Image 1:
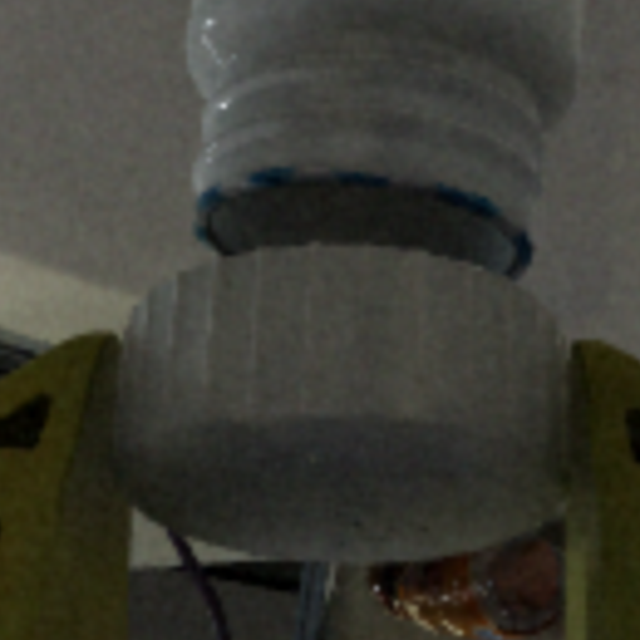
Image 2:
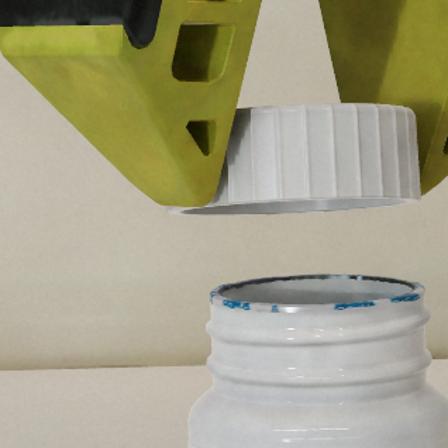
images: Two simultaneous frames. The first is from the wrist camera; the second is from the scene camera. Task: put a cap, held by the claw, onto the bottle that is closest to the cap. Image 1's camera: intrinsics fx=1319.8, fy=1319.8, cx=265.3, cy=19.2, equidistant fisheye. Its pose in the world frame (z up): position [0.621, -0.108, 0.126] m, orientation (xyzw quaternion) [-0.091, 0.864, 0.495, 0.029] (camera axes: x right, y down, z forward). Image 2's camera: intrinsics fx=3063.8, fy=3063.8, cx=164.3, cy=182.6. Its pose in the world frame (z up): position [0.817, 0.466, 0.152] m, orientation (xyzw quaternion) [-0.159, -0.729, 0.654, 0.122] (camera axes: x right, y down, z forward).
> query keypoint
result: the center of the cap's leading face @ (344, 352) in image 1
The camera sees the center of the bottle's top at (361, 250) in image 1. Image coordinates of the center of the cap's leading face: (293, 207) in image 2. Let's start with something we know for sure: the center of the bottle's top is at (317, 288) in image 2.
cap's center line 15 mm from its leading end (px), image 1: (339, 500)
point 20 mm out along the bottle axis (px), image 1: (338, 437)
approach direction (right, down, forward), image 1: [0.14, -0.85, 0.51]
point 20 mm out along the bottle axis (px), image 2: (314, 167)
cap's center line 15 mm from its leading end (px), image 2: (288, 116)
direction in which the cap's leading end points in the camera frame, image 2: [0.05, 1.00, -0.06]
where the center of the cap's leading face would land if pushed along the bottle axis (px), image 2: (295, 285)
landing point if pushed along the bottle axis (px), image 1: (360, 228)
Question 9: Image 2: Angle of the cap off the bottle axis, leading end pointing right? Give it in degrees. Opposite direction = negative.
1
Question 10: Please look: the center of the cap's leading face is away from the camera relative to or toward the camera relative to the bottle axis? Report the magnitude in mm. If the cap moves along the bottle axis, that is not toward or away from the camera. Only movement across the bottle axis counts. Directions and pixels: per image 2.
away, 5 mm
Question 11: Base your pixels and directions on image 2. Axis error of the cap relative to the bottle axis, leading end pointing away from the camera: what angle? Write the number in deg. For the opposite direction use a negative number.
-10
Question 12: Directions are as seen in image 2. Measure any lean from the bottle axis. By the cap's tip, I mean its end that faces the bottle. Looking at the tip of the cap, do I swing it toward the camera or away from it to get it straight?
Away
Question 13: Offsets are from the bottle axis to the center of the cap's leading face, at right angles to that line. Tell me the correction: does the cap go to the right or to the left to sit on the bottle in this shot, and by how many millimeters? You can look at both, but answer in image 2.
To the right, 4 millimeters
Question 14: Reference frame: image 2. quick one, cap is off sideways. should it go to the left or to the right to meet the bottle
to the right
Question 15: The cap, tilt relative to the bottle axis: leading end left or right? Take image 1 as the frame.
left
